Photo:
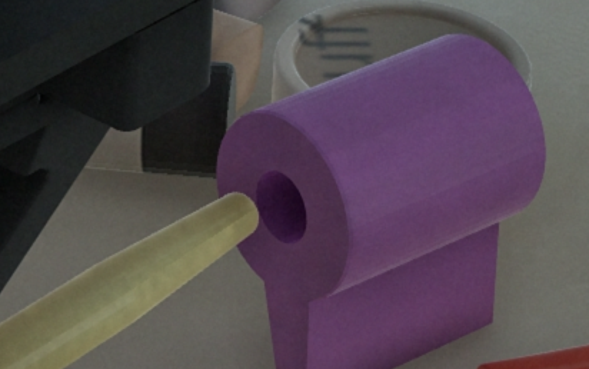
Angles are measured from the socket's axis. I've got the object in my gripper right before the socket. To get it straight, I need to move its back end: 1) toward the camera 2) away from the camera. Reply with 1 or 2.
2

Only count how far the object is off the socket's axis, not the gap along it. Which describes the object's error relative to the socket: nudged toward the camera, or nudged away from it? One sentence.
It's nudged toward the camera.

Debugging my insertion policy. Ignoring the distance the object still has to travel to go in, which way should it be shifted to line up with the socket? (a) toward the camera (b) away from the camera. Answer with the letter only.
b

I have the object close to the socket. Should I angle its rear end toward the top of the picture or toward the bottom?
Top

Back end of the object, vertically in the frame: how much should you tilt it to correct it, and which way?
8°, up

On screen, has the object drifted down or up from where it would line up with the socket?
Up

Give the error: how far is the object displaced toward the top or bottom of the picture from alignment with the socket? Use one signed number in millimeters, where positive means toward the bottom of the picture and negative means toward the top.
-1.8 mm

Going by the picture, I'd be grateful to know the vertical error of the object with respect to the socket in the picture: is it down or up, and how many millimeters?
Up, 1.8 mm
